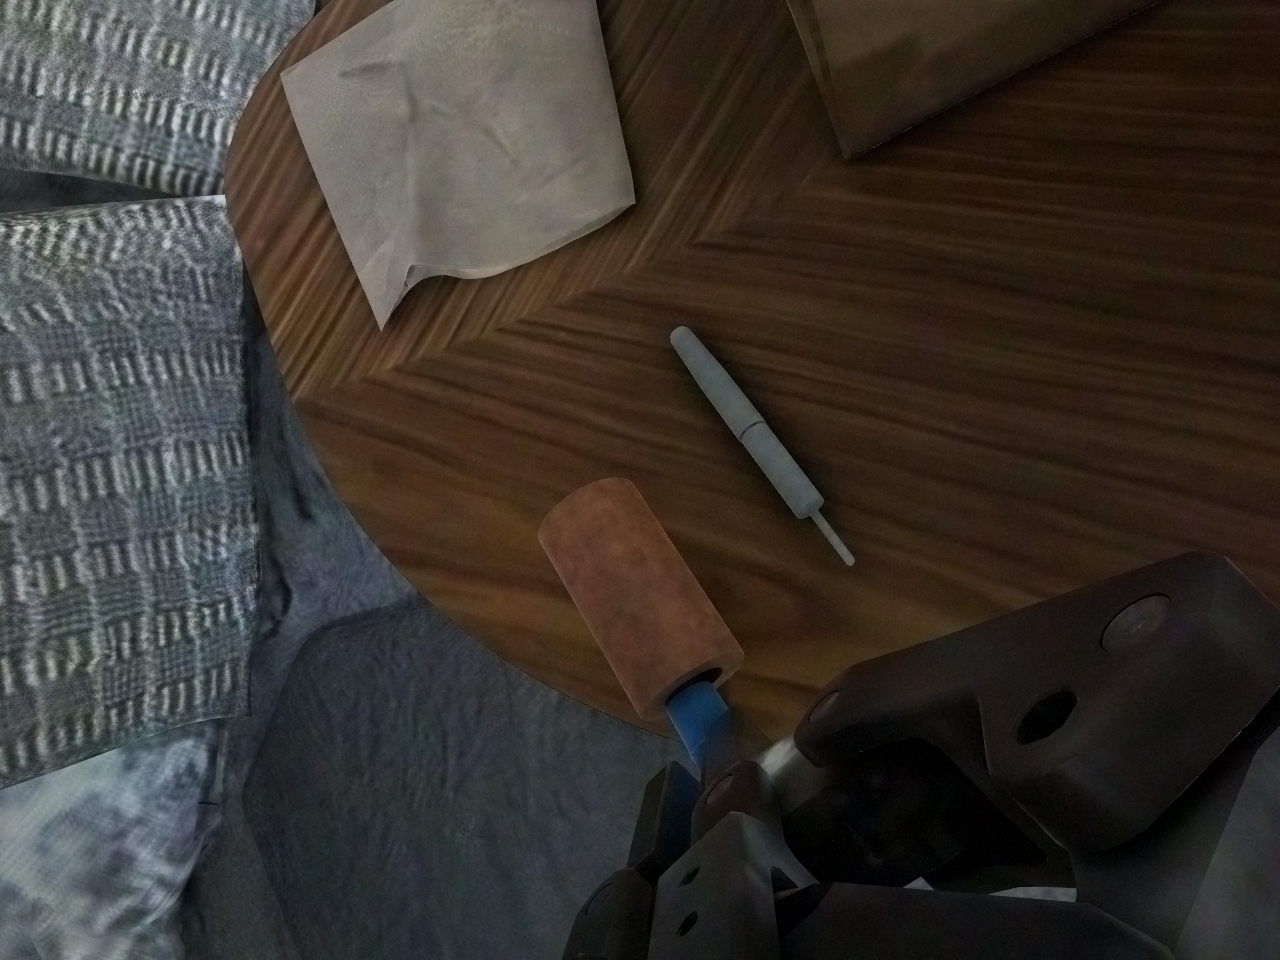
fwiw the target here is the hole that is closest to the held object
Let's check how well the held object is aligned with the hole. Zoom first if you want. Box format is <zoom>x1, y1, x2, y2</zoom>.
<zoom>620, 630, 750, 760</zoom>
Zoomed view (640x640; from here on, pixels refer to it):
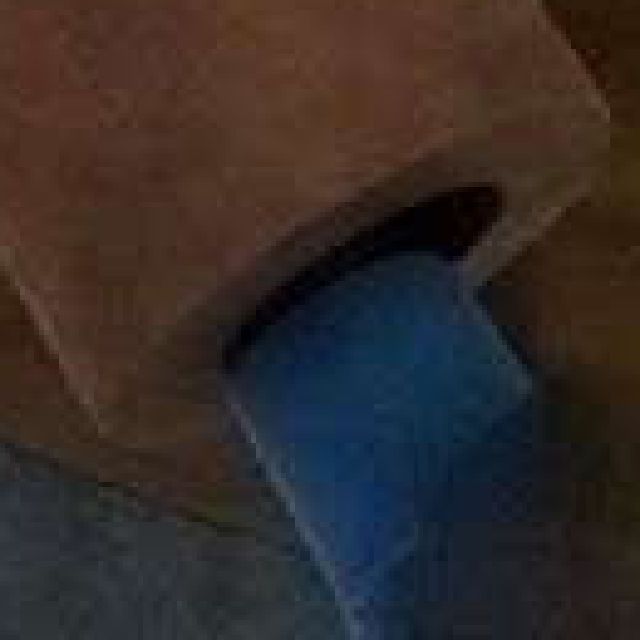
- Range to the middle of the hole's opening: 18.2 cm
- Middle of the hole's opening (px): [363, 281]

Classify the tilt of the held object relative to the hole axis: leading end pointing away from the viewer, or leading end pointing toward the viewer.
Away

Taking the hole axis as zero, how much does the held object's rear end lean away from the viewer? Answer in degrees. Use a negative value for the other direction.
-6
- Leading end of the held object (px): [340, 330]
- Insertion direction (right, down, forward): [-0.49, -0.74, 0.45]
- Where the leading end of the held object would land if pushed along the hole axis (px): [325, 305]
